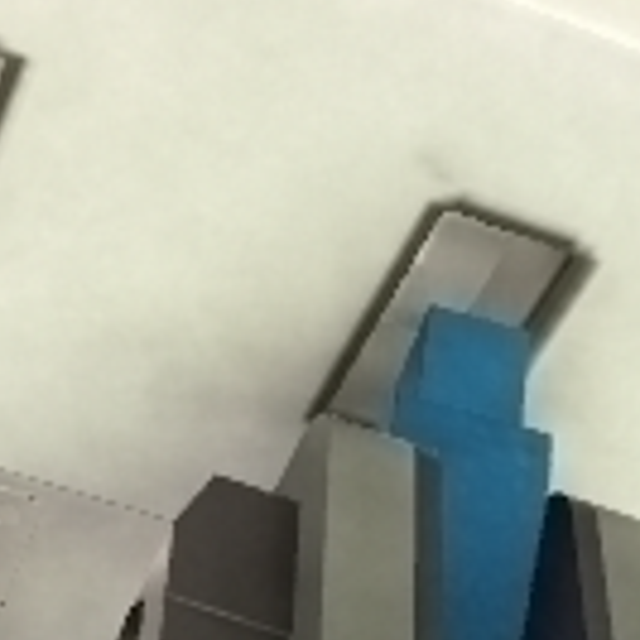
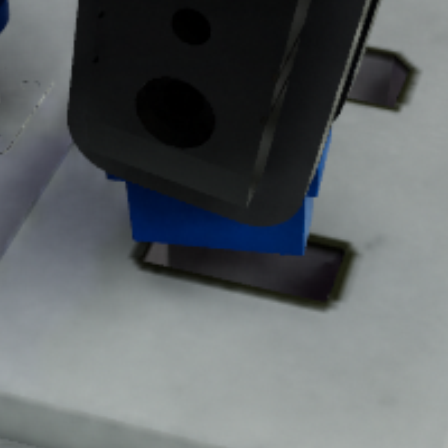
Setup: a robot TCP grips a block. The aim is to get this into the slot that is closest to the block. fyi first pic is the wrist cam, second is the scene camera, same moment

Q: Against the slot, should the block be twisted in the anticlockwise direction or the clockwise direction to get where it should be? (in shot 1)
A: clockwise
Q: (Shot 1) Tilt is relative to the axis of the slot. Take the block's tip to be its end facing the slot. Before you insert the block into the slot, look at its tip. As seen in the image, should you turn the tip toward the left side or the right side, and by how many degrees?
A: The left side, 3 degrees
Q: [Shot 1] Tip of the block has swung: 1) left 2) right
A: 2
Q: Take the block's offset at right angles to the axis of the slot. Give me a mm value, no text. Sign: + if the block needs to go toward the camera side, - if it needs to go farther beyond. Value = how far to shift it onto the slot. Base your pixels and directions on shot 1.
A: 2.2
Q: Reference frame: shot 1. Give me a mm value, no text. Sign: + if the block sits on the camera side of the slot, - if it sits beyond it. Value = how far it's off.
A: -2.2
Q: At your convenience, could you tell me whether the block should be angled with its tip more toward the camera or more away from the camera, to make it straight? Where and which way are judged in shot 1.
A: Away
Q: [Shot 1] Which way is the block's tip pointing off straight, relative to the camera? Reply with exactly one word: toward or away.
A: toward
